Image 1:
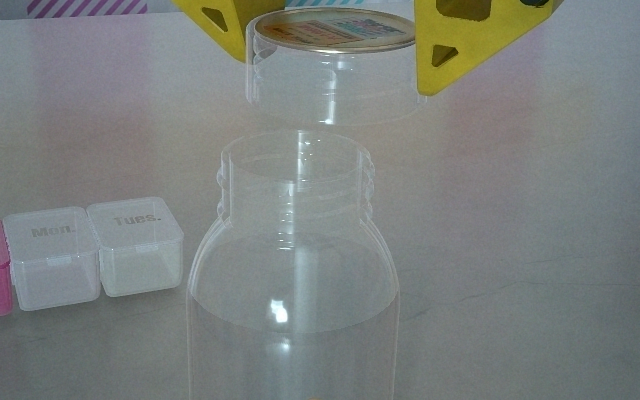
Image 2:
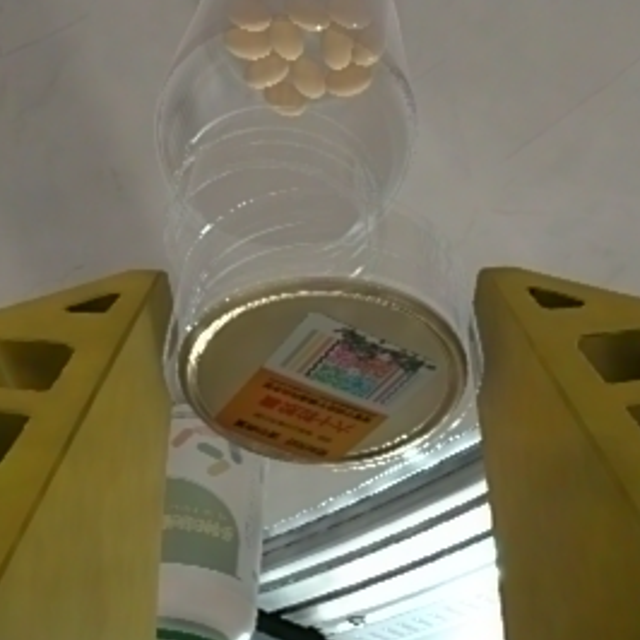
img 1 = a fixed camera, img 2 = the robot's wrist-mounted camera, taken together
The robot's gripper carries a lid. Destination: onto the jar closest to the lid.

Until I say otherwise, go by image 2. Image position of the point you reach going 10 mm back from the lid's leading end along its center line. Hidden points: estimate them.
(322, 357)

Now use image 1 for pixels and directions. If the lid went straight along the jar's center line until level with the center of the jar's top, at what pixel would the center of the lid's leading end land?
(333, 157)

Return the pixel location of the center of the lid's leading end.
(336, 95)

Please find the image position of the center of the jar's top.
(296, 153)

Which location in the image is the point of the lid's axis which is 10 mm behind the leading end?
(337, 50)

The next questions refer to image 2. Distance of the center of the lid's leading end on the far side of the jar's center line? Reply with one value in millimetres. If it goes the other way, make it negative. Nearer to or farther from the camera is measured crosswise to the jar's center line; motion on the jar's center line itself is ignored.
-2.8

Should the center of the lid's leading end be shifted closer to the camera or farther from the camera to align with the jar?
farther

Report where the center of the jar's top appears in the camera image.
(271, 249)

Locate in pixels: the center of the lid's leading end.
(323, 303)

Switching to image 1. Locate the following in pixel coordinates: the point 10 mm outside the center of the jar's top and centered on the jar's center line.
(297, 111)

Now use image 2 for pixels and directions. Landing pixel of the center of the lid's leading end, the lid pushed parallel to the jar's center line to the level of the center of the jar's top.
(325, 238)

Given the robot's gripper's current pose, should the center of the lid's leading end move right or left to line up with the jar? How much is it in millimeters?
8.0 mm left

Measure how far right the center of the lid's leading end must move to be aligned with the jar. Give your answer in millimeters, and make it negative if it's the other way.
-8.0

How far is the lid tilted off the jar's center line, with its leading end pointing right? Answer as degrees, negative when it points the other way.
0
